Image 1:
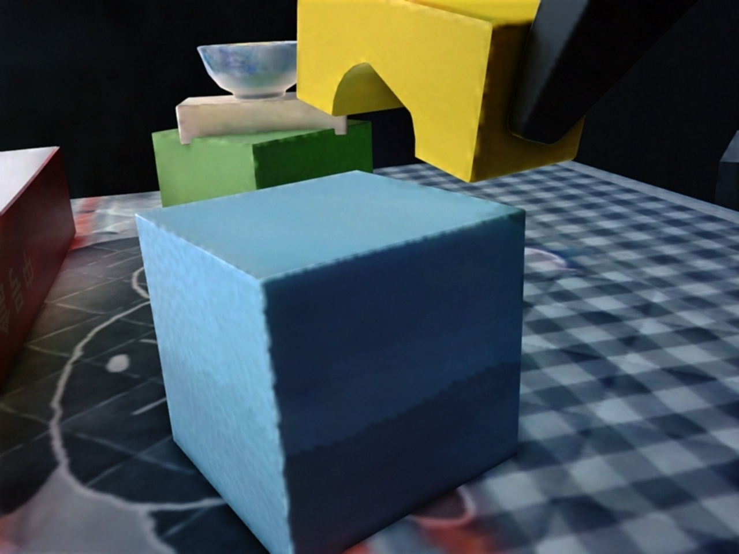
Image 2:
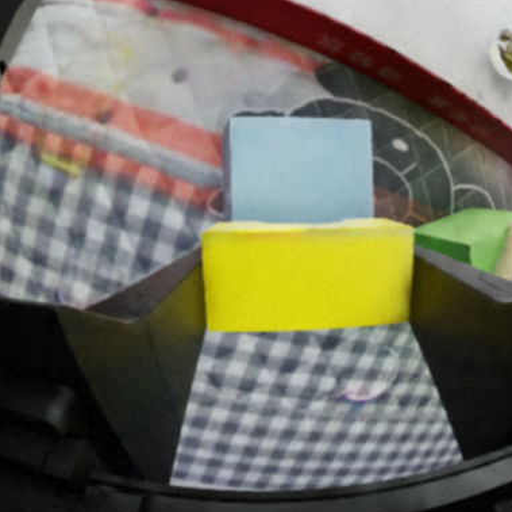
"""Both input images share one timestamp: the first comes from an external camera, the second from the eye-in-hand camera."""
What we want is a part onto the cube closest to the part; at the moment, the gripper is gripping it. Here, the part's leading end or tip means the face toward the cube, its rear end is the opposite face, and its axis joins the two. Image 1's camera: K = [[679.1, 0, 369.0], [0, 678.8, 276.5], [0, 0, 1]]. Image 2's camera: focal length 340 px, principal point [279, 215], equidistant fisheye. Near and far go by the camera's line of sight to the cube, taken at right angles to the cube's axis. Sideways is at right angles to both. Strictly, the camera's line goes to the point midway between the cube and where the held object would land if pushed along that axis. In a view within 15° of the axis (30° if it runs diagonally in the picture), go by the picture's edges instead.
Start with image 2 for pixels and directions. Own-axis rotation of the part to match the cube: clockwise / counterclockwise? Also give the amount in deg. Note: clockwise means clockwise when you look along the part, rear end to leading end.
1° counterclockwise
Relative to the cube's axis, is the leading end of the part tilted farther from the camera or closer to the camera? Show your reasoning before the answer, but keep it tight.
Leading end at [302, 261]
20 mm back along its center line: [308, 276]
If it were straight, that would be at [321, 275]
The difference has a component of 11.4 px closer to the camera
At about 3.15 px/mm, that's 11.4 / 3.15 = 3.6 mm
Its rear end leans asin(3.6 / 20) = 10° that way, so its leading end points farther from the camera
=> farther
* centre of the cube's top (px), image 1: [321, 209]
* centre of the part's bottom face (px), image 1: [423, 127]
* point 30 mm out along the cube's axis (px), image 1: [310, 60]
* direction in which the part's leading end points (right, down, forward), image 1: [-0.06, 0.87, 0.49]
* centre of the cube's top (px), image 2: [307, 194]
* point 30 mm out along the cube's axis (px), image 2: [336, 196]
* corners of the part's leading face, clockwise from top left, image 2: [216, 221], [384, 217], [382, 296], [220, 302]
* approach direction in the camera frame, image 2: [-0.22, -0.08, 0.97]
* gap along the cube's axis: 15.0 mm
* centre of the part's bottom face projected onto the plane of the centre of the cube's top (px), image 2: [292, 253]
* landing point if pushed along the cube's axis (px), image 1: [425, 195]
